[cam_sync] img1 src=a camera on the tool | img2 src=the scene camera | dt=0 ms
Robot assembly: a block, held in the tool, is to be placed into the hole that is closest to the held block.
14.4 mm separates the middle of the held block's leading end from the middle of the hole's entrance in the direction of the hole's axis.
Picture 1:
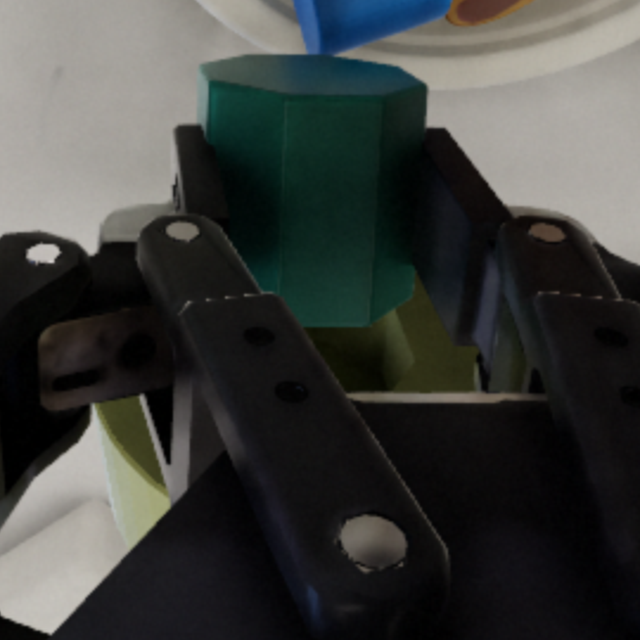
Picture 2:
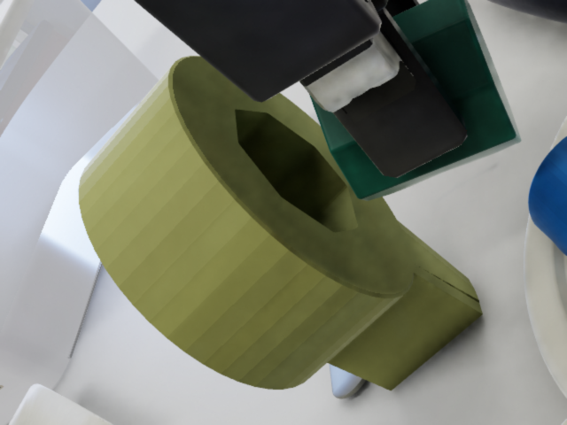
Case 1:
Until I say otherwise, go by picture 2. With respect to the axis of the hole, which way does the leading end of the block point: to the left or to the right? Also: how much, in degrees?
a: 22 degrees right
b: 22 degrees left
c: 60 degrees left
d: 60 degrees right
b
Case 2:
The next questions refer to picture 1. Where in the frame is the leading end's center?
(298, 282)
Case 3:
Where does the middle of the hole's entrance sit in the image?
(296, 337)
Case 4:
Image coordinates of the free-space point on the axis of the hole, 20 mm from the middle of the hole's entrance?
(297, 263)
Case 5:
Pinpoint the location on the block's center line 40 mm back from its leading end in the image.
(309, 71)
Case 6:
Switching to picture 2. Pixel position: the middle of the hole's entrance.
(299, 169)
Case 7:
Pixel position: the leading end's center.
(339, 132)
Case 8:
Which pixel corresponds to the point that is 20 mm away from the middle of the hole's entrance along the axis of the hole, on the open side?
(352, 115)
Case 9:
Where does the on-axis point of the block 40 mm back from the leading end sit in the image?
(492, 67)
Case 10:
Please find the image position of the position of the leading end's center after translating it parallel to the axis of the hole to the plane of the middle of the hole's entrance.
(300, 171)
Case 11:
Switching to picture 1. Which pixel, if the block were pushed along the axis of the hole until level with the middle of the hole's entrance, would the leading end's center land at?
(298, 335)
